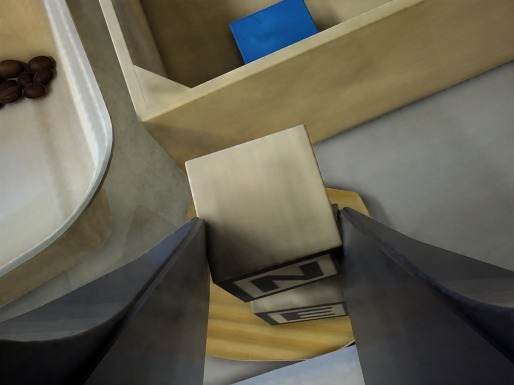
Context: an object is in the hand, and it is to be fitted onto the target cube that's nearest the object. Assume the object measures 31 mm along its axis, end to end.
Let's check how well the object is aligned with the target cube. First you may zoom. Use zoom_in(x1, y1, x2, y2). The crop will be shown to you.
zoom_in(210, 110, 450, 350)
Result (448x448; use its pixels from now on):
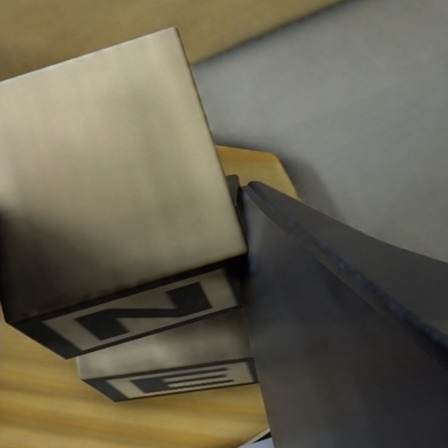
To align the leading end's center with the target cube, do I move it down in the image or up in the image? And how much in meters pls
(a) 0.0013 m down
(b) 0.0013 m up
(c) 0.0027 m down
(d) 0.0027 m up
c
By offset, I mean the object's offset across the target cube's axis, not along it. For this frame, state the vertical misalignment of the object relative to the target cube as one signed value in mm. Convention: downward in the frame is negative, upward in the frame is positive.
+2.7 mm
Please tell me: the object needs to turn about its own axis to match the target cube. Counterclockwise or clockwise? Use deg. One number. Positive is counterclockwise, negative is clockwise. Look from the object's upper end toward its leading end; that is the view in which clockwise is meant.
-8
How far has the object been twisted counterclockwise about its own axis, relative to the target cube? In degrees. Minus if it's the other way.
8
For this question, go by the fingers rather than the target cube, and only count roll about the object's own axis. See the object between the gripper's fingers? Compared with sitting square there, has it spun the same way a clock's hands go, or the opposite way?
It has spun the opposite way to a clock's hands, by 11°.
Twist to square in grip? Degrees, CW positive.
+11°
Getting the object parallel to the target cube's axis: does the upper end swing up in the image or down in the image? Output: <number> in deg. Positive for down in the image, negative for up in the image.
0
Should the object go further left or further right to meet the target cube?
right
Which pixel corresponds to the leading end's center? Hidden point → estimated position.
(135, 233)
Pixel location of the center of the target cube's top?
(158, 275)
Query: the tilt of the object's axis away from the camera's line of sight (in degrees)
17°
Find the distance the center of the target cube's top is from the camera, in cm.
17.1 cm
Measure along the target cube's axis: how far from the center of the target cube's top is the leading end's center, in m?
Hard to tell from nearly end-on: about 0.0060 to 0.0240 m. A look from the side would help.
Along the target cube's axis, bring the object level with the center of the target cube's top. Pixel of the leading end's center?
(150, 258)
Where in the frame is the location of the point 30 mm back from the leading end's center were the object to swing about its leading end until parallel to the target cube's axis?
(95, 171)
